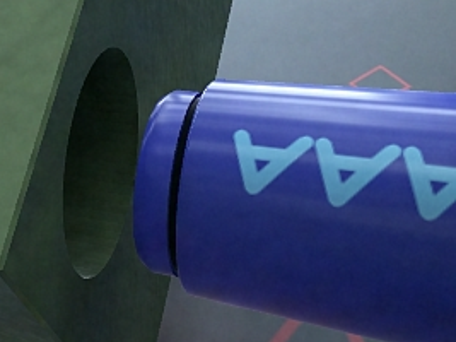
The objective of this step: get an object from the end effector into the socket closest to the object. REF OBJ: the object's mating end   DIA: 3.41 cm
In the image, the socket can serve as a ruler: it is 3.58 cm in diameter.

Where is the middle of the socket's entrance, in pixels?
[104, 162]
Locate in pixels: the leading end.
[151, 178]
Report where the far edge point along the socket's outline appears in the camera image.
[135, 167]
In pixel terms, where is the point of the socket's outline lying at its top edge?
[118, 48]
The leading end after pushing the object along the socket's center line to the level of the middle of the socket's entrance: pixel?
[105, 172]
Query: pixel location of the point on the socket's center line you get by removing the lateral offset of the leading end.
[150, 168]
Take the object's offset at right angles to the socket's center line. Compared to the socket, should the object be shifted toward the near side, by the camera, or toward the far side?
Toward the near side, 1.3 mm.
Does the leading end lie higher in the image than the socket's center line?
no
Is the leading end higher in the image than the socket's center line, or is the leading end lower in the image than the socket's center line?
lower
